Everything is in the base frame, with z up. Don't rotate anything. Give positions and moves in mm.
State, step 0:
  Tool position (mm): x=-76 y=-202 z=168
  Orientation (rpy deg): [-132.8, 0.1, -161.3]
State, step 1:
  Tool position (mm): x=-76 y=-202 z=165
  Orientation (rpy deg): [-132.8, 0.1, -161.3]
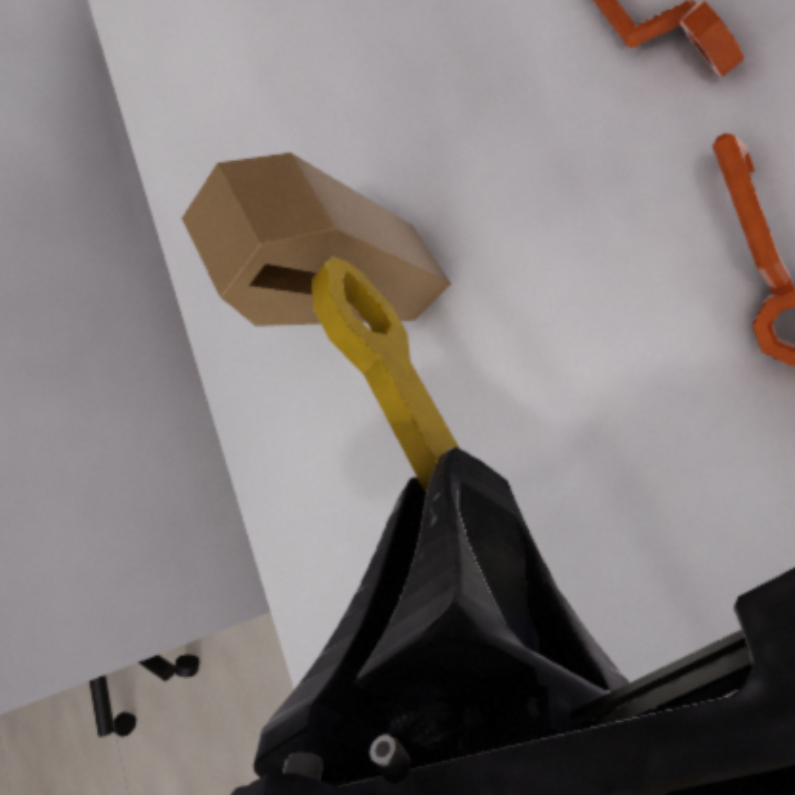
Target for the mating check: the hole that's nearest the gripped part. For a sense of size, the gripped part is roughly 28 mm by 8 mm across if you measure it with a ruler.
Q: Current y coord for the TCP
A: -202
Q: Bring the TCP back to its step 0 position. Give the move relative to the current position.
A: x=0 y=0 z=3
